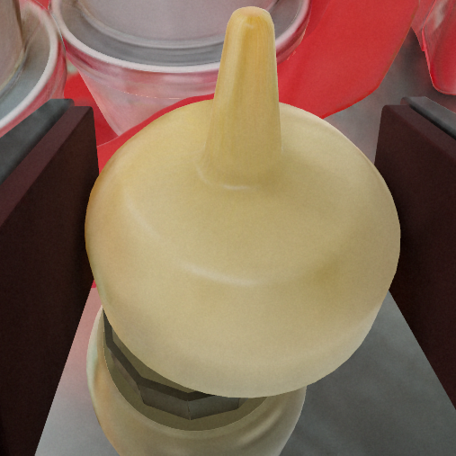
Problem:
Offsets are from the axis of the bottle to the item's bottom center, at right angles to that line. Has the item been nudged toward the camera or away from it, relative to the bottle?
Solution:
Toward it
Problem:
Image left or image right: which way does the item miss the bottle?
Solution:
Image right
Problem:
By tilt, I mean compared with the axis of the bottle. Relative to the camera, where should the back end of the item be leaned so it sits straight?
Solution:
Toward the camera
